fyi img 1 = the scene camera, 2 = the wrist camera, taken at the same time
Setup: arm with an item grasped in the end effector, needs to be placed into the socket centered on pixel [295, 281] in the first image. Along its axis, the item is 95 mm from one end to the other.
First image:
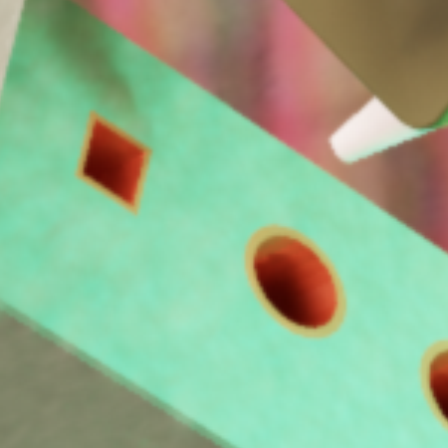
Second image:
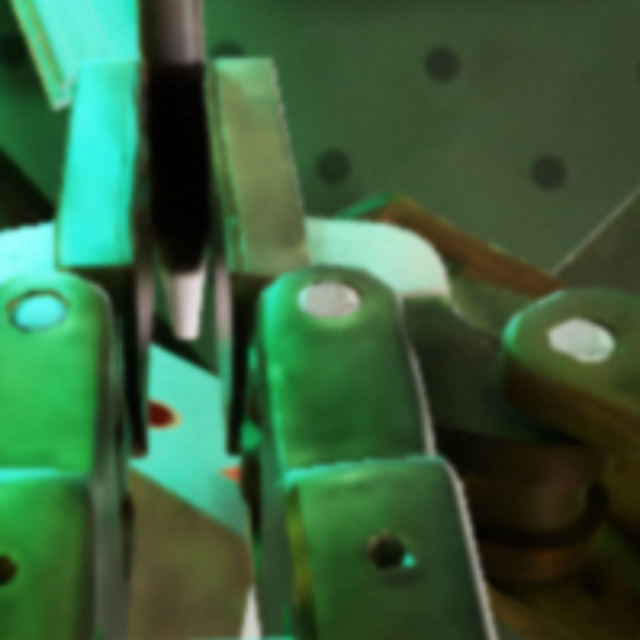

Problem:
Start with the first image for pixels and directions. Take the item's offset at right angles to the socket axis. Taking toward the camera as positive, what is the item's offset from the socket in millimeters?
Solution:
3.0 mm
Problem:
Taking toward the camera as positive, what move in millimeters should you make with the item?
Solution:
-3.0 mm
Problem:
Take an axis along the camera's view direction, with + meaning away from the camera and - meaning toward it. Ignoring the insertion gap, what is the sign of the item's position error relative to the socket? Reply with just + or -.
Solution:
-
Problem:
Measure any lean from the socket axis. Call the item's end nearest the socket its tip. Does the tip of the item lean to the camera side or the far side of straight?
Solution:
It leans to the camera side, by 12°.
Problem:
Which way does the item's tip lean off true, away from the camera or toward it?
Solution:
Toward
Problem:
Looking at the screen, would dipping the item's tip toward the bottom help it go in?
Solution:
No
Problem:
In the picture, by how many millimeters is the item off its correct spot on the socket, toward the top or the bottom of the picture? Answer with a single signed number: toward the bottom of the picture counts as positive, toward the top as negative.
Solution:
-7.7 mm
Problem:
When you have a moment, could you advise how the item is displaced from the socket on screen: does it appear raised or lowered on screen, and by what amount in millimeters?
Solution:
Raised, 7.7 mm
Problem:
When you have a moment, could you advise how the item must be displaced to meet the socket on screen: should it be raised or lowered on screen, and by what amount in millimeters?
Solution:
Lowered, 7.7 mm
